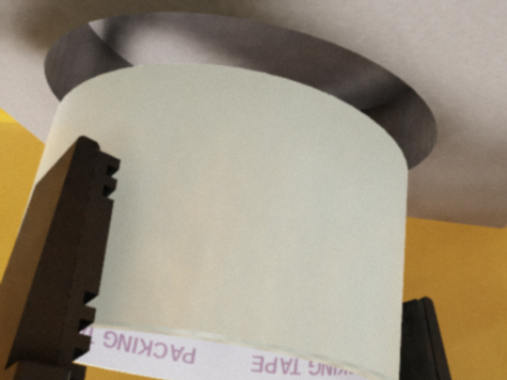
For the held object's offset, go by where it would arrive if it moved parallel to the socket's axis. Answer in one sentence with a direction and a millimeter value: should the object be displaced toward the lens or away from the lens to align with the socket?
It should be displaced 8 mm toward the lens.
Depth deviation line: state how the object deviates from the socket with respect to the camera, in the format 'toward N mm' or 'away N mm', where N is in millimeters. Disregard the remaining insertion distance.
away 8 mm
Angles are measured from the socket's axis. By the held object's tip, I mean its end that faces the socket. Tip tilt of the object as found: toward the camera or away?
As found, the tip is tilted 7° away from the camera.
